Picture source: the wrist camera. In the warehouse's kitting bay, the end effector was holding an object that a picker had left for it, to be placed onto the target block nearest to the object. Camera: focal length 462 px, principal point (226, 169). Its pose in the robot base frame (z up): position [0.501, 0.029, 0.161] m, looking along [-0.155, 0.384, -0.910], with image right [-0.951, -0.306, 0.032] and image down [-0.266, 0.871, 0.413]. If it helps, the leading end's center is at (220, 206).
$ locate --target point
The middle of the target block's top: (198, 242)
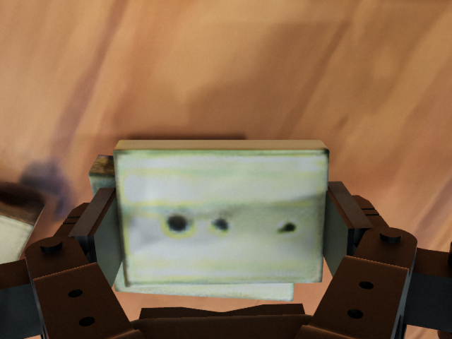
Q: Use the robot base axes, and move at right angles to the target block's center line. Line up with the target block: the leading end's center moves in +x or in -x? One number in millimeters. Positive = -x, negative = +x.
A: -3
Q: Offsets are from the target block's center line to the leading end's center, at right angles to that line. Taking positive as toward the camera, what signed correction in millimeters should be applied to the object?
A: -16 mm
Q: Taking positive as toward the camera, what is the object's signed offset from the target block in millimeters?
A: +16 mm
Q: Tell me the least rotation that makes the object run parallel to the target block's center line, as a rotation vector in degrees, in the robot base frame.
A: [-4, -2, 0]
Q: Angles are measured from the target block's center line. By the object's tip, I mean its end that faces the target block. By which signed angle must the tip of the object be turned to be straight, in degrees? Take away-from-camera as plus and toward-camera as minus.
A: -4°
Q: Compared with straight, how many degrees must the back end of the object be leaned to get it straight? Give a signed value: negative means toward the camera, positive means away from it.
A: +4°
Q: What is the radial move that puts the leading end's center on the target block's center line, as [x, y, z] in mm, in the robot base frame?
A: [2.7, 17.2, 0.0]
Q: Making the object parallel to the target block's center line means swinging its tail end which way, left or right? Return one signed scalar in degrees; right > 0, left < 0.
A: +1
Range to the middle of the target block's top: 16.5 cm
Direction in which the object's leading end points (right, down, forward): [-0.01, -0.34, 0.94]
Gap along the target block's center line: 3 mm
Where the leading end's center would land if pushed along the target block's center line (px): (220, 202)
